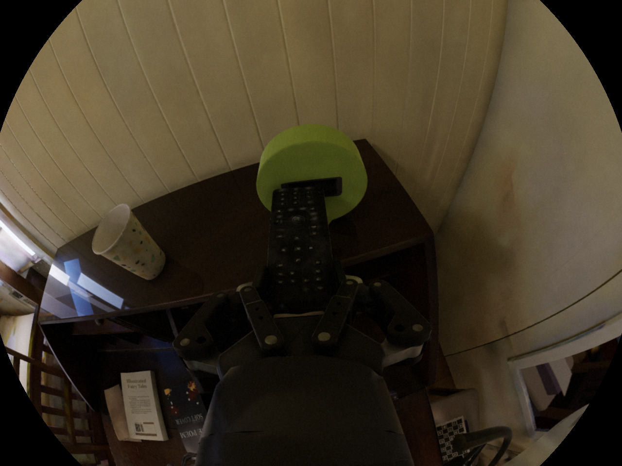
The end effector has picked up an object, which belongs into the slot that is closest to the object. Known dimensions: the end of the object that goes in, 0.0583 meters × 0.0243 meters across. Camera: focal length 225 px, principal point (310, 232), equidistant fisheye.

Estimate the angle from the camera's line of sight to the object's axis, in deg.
43°
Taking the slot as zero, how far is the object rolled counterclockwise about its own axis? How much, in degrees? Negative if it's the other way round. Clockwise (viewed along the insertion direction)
-4
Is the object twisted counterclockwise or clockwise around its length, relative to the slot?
clockwise
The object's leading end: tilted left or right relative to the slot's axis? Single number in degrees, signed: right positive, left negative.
0
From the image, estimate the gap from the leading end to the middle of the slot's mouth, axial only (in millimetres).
4 mm
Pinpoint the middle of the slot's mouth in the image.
(312, 189)
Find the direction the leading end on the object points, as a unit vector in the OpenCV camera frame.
[-0.05, -0.80, 0.60]
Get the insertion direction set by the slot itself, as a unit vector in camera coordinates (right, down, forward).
[-0.05, -0.81, 0.58]
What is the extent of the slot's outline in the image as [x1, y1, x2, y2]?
[285, 178, 337, 199]
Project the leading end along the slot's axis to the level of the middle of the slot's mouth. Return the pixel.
(298, 191)
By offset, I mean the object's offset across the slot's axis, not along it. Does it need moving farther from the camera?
No.
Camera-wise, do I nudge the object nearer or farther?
nearer
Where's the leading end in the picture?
(298, 193)
